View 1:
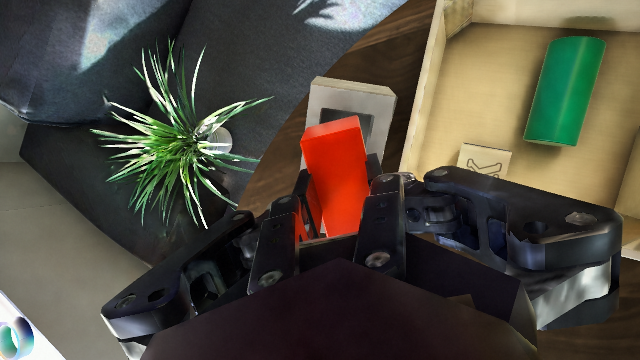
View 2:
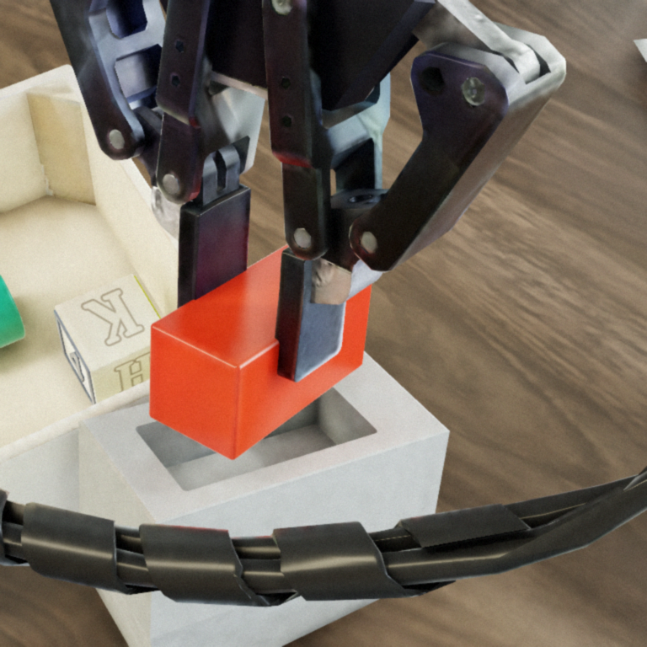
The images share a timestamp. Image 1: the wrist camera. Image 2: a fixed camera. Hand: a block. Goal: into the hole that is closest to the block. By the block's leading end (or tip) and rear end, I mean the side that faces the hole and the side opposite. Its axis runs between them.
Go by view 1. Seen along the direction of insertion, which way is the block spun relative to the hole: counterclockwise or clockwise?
It's spun counterclockwise.
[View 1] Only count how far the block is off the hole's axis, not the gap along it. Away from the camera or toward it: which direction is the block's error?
Away from the camera.
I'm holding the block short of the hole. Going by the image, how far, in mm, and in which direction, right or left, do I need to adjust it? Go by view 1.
3.0 mm, left
